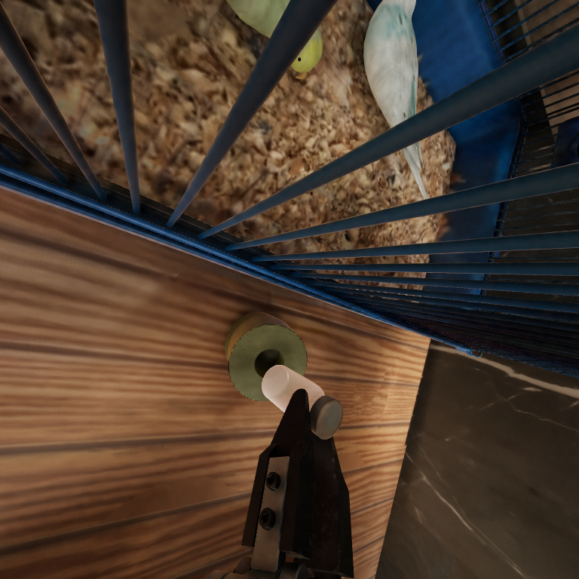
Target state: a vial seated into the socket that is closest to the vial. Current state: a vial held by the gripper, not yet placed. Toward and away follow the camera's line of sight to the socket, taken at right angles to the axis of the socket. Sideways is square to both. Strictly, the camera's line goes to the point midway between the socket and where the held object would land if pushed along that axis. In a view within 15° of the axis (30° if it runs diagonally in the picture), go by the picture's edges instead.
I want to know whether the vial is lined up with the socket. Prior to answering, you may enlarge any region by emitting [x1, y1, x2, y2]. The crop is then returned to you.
[220, 310, 380, 470]
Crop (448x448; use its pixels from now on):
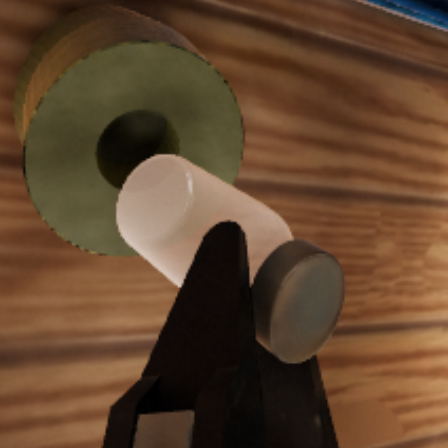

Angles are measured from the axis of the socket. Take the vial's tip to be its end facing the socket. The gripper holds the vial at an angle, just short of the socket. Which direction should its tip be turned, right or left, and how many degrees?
Right, 20.8 degrees

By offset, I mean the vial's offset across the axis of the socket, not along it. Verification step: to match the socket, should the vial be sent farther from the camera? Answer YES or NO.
YES
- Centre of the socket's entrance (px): (138, 150)
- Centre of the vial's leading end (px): (154, 198)
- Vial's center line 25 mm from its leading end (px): (218, 243)
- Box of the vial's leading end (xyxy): [114, 152, 192, 246]
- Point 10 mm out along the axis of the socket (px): (144, 165)
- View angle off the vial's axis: 40.8°
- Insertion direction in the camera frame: [-0.25, -0.10, 0.96]
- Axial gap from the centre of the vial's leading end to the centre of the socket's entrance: 31.2 mm
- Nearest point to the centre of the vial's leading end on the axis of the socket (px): (159, 203)
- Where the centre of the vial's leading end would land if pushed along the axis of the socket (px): (134, 147)
